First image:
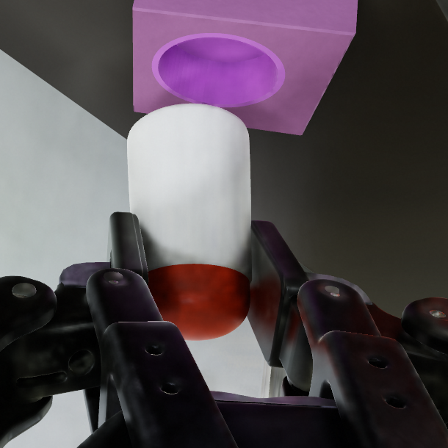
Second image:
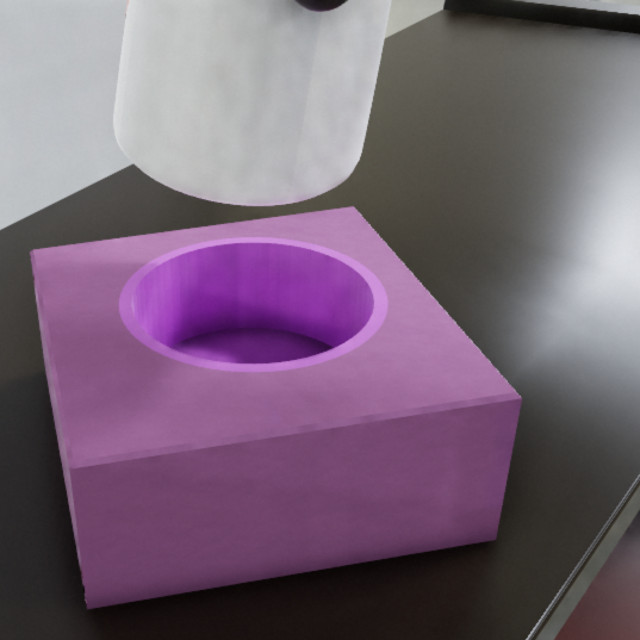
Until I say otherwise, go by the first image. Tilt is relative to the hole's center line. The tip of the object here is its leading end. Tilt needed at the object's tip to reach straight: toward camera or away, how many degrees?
Toward, 6°
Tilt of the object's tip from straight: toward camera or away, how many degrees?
Away, 6°
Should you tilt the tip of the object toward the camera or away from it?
toward
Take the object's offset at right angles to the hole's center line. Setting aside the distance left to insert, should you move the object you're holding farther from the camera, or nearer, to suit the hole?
Nearer
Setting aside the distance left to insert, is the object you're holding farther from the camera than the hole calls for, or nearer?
Farther
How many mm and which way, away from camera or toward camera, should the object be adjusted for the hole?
0.8 mm toward the camera.
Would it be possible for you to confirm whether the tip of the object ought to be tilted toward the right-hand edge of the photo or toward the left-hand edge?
It ought to be tilted toward the right-hand edge.
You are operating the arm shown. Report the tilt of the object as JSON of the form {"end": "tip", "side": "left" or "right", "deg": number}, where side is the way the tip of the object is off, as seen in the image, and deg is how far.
{"end": "tip", "side": "left", "deg": 10}
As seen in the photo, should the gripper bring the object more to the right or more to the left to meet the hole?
It should bring it more to the right.
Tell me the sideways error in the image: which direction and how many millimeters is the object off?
Left, 5.7 mm
